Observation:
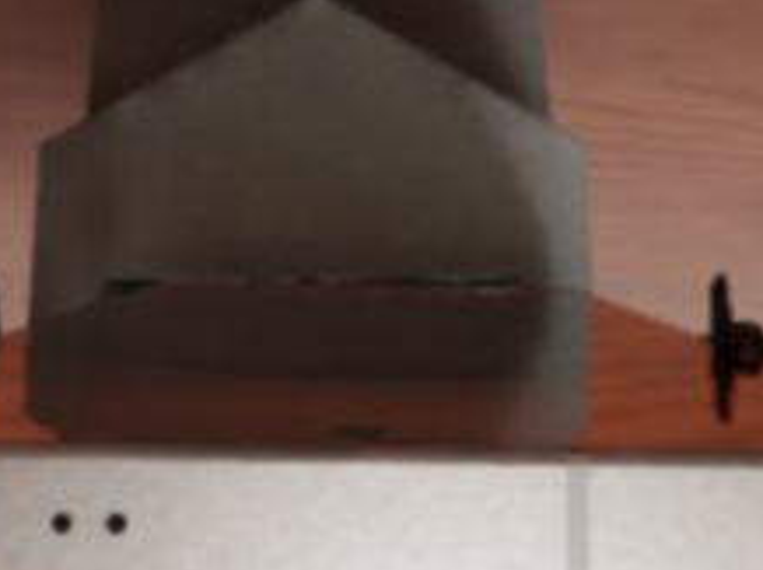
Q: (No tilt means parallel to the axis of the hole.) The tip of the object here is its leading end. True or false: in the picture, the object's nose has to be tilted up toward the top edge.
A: False
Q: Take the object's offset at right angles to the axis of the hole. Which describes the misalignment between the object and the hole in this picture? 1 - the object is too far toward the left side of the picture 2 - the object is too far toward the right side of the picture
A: 2
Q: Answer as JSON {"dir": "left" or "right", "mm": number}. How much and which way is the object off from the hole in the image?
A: {"dir": "right", "mm": 10.2}
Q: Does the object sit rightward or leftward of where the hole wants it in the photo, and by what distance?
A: Rightward, 10.2 mm
